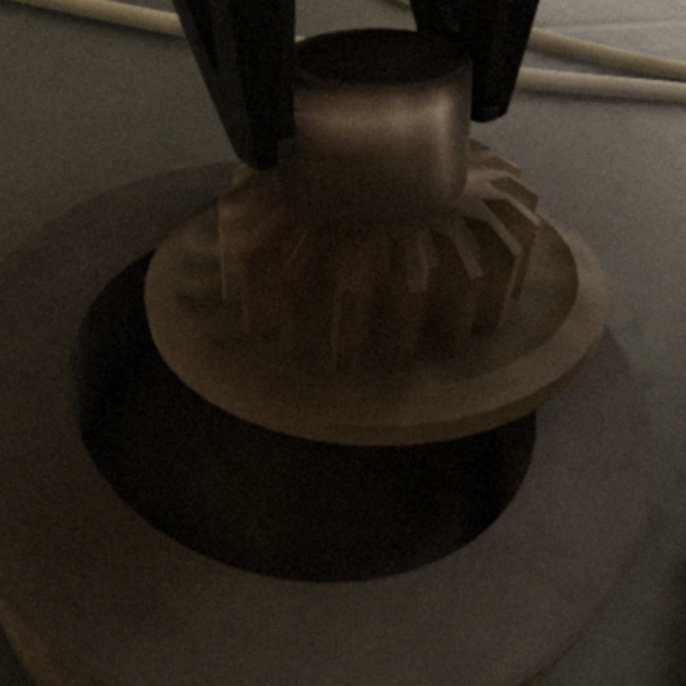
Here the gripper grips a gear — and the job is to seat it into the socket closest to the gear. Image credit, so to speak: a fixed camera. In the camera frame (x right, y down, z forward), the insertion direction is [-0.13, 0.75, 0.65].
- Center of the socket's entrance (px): [305, 372]
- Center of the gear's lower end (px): [373, 294]
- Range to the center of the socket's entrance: 15.2 cm
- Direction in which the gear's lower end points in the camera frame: [0.03, 0.84, 0.54]
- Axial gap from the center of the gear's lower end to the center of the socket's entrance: 0.99 cm
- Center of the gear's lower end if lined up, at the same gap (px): [311, 334]
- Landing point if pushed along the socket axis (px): [364, 332]
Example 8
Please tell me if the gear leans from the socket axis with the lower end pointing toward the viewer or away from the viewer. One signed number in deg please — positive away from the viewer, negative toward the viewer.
-7
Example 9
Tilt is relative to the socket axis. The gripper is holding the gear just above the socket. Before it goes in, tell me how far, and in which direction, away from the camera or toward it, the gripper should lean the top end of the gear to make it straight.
7 degrees, toward the camera
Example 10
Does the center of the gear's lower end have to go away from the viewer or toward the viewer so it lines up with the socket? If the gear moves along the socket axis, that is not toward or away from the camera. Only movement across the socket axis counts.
Toward
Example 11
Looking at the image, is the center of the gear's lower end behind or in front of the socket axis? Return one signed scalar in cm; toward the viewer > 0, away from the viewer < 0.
-1.23
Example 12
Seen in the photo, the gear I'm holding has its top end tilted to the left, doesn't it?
Yes
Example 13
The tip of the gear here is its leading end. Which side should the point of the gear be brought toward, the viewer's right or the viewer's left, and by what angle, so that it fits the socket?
The viewer's left, 10°
